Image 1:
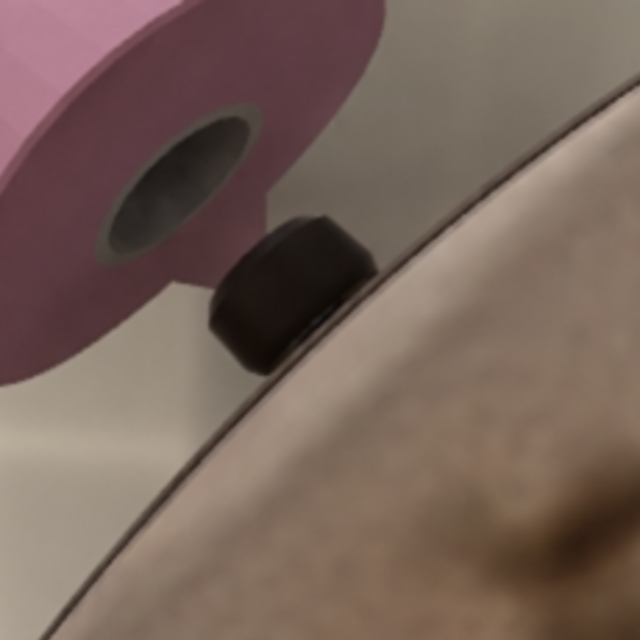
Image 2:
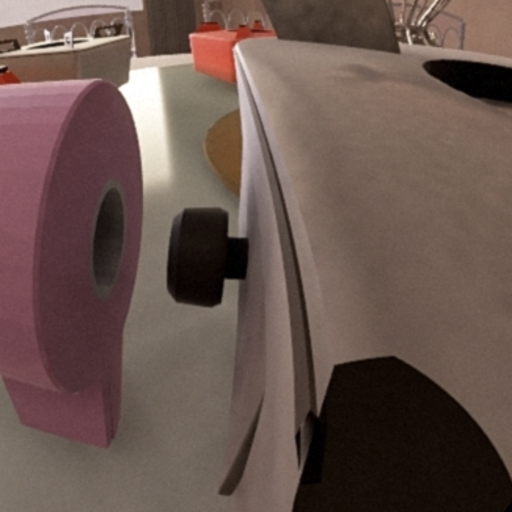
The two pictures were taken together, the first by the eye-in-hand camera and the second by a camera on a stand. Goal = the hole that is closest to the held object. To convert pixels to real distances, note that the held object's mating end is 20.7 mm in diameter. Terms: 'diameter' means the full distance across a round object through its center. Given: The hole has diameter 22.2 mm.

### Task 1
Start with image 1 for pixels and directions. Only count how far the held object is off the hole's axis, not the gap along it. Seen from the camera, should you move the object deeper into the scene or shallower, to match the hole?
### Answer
Shallower
